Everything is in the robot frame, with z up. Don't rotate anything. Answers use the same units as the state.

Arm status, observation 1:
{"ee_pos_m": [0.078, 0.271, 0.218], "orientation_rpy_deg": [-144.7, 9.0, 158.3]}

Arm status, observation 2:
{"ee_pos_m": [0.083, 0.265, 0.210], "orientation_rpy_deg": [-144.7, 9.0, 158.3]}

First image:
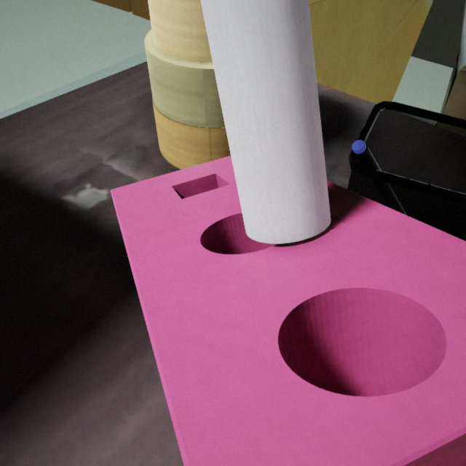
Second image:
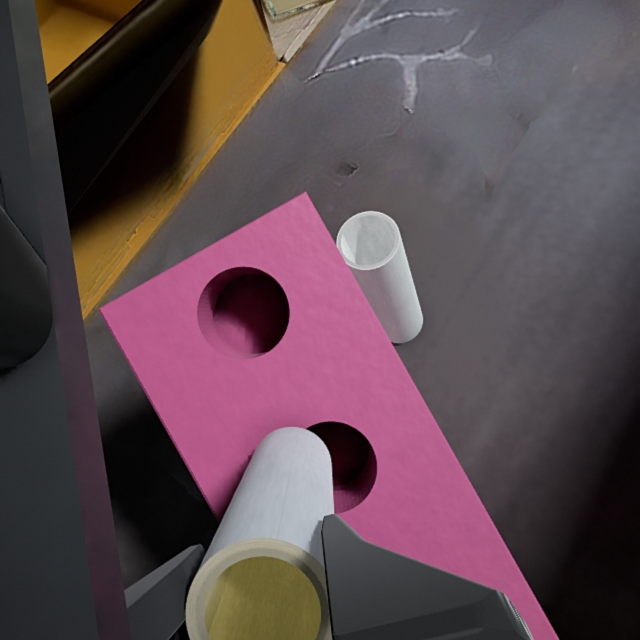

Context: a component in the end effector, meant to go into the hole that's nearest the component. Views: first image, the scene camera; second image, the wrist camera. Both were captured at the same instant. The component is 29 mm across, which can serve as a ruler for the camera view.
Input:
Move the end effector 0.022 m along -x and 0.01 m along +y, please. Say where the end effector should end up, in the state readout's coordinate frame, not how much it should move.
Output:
[0.061, 0.275, 0.210]

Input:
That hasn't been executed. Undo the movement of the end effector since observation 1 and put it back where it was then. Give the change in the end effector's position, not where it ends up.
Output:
[-0.005, 0.006, 0.008]
